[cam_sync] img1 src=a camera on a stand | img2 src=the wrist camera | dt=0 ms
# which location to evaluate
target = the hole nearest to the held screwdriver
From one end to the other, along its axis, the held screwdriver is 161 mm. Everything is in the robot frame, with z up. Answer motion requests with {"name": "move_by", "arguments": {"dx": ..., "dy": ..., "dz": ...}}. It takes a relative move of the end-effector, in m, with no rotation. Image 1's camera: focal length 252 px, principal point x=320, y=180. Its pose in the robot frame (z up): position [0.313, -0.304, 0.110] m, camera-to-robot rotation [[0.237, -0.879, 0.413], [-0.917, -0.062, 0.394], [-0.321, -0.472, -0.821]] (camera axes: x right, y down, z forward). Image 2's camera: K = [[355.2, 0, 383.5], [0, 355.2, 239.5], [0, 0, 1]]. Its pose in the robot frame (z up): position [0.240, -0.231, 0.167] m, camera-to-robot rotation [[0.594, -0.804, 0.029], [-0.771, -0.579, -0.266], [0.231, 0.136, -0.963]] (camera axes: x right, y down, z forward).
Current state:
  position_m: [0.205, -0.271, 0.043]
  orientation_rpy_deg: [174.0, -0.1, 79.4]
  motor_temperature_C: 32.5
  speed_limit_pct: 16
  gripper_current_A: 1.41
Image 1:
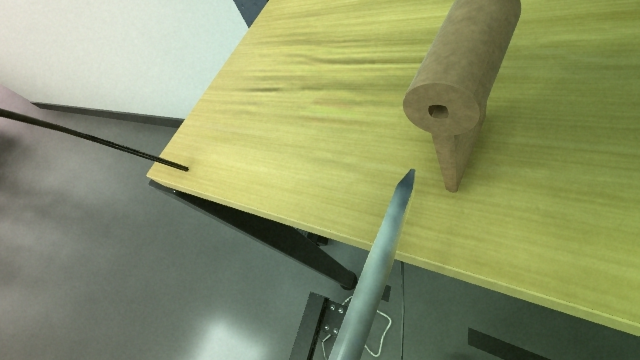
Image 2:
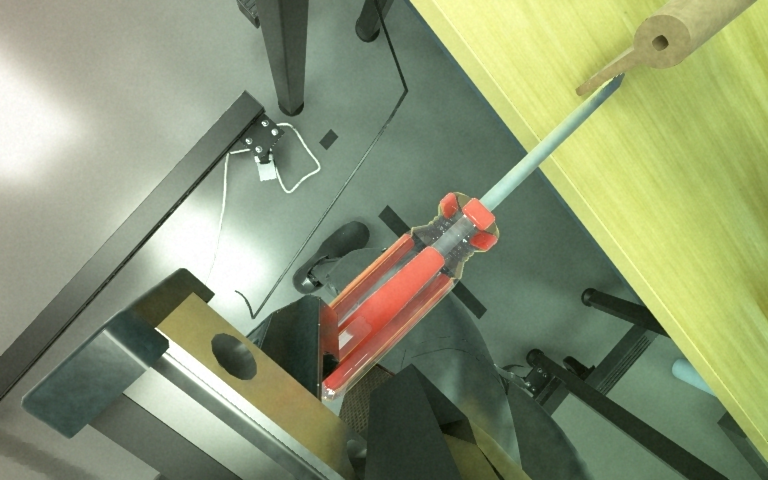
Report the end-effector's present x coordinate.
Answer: 0.205
